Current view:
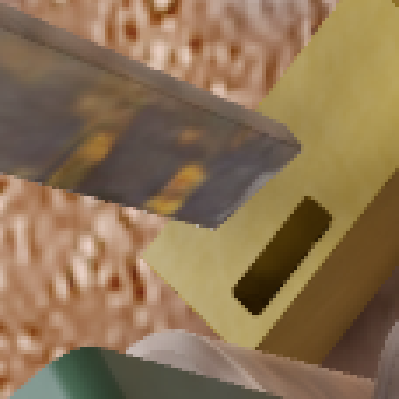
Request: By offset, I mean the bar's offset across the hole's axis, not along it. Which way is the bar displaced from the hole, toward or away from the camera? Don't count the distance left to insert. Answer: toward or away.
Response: away
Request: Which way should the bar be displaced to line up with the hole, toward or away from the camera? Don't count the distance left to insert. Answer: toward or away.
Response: toward
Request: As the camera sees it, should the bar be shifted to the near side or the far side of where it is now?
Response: the near side
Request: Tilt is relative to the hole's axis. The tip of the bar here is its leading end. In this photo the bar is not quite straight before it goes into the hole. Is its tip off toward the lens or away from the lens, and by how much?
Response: Away from the lens, 2°
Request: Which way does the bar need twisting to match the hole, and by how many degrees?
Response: Counterclockwise, 10°
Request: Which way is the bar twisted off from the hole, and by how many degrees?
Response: Clockwise, 10°
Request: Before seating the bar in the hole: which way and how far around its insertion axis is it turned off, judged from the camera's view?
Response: clockwise 10°
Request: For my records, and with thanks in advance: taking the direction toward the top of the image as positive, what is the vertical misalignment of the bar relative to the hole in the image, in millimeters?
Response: +10.5 mm
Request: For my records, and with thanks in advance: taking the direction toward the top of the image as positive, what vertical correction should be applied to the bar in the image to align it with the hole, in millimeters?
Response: -10.5 mm
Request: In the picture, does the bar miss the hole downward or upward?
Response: It misses upward in the picture.
